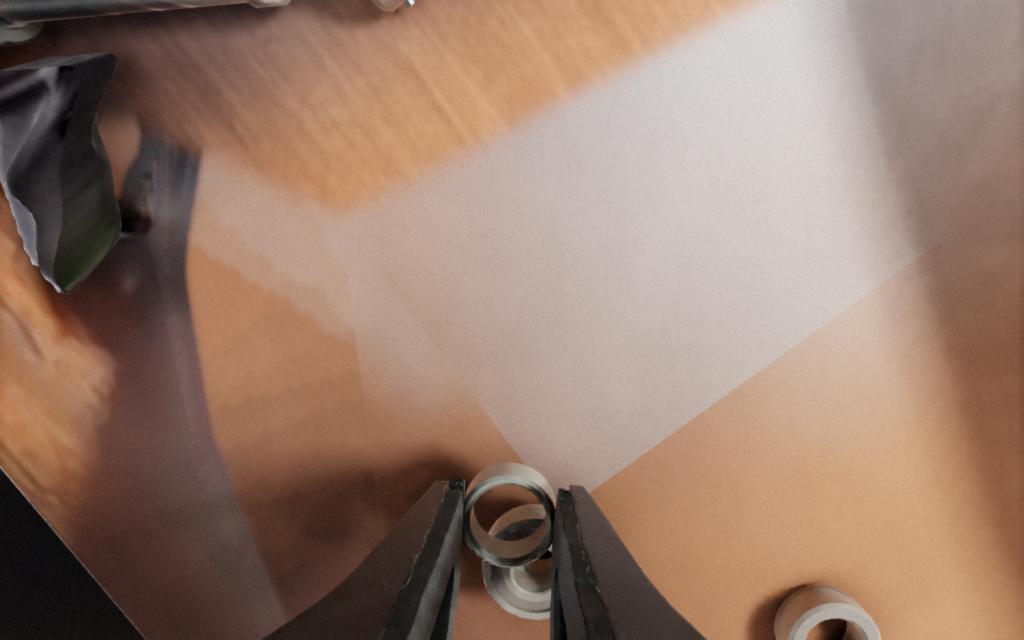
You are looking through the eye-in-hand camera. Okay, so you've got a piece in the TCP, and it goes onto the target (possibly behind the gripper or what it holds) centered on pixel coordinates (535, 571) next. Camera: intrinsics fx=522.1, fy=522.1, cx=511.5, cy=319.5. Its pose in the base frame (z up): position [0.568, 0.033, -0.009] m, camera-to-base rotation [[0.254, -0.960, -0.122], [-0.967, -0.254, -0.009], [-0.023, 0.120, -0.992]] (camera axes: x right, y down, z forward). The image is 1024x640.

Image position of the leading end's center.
(510,505)
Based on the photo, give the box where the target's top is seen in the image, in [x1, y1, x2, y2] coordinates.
[481, 520, 589, 621]
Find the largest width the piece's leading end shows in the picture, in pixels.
92 px
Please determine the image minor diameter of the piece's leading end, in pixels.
86 px
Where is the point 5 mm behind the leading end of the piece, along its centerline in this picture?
(508,517)
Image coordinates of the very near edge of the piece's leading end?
(510,461)
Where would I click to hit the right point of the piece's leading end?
(556,505)
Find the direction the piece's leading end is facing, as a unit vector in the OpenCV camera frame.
[0.04, -0.12, 0.99]
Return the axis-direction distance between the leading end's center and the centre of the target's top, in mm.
2 mm
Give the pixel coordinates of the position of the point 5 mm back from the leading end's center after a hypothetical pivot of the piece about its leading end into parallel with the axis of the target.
(509,518)
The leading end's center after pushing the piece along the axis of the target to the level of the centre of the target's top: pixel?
(510,500)
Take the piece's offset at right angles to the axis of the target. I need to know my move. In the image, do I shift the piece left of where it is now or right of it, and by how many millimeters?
Right of it, 5 mm
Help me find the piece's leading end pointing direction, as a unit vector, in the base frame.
[0.00, -0.02, -1.00]
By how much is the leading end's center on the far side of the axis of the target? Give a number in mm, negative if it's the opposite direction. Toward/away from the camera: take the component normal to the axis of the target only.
-15
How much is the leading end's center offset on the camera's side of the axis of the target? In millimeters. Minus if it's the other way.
15
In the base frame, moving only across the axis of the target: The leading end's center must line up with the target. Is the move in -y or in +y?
-y
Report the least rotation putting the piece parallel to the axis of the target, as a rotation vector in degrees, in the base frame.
[1, 0, 0]
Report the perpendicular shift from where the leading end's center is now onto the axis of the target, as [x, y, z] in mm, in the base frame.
[-13.0, -8.7, 0.0]
